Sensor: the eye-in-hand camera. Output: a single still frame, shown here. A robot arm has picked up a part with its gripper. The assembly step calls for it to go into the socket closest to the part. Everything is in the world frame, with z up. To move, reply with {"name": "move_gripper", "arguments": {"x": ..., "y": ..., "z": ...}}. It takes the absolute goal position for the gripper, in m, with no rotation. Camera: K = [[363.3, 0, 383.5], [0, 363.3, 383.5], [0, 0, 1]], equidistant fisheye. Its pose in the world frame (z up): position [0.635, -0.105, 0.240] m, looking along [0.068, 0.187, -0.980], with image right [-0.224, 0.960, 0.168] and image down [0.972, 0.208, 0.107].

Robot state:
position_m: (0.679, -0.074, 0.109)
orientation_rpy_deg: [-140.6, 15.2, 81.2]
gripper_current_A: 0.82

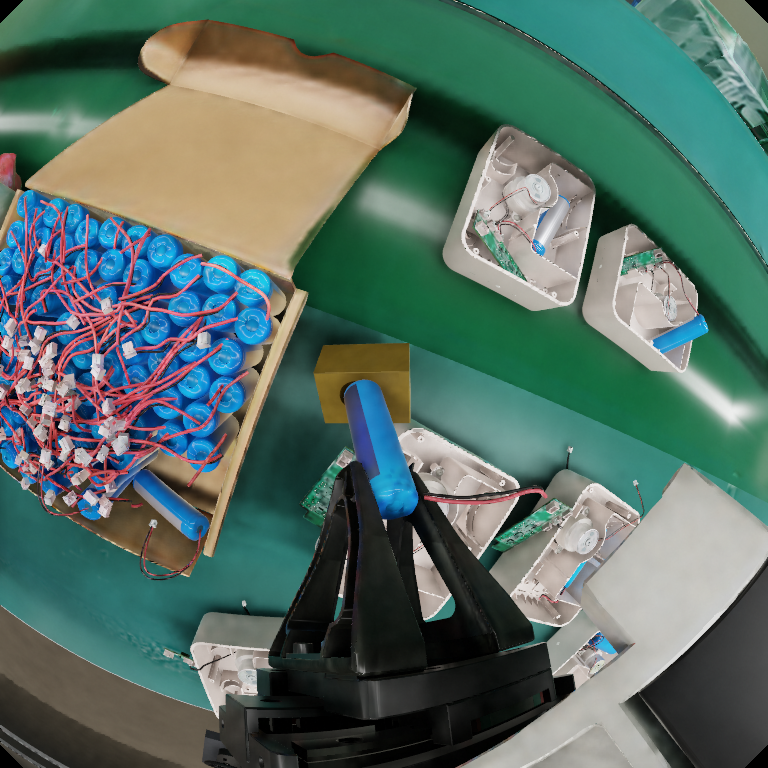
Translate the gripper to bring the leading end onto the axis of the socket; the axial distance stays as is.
{"name": "move_gripper", "arguments": {"x": 0.682, "y": -0.075, "z": 0.107}}
